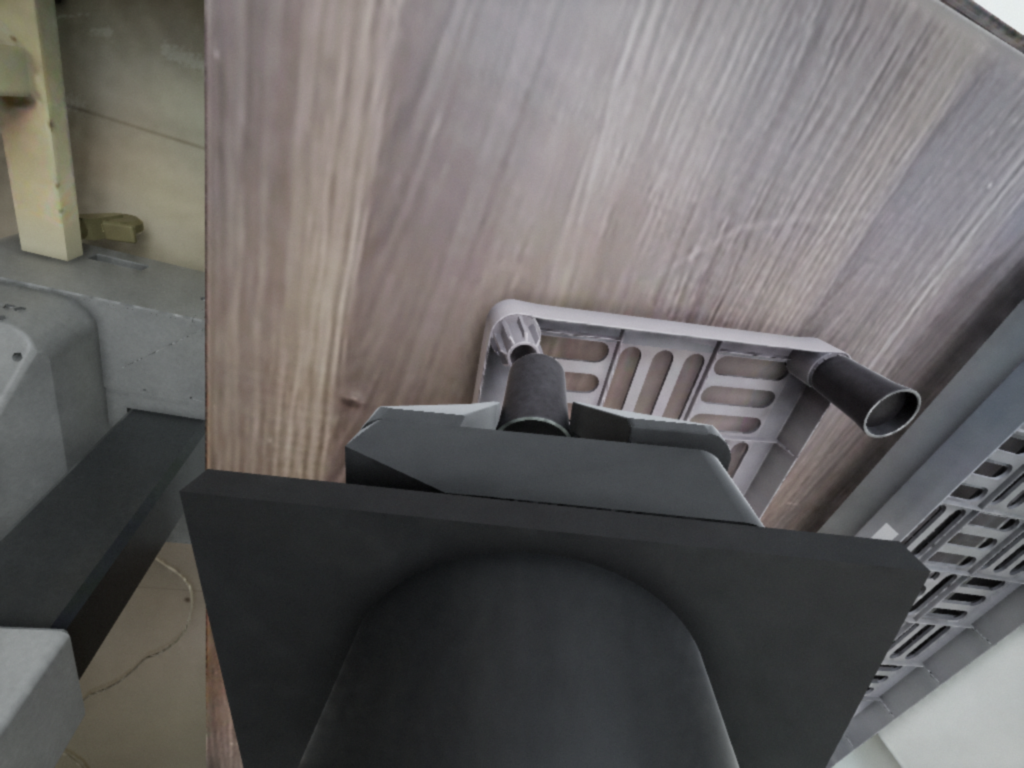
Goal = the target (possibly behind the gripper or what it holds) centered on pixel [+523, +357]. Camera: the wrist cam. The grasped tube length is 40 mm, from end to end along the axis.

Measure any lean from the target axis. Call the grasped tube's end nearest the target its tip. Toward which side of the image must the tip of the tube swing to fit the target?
Left

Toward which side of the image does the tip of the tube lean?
Right

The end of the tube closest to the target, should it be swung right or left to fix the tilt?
It should be swung left.

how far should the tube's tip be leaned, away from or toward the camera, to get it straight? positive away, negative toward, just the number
+4°

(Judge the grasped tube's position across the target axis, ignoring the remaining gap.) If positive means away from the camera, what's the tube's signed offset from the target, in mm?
+3.4 mm

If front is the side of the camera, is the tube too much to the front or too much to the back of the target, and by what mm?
Too much to the back, 3.4 mm.

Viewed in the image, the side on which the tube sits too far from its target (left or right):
Right
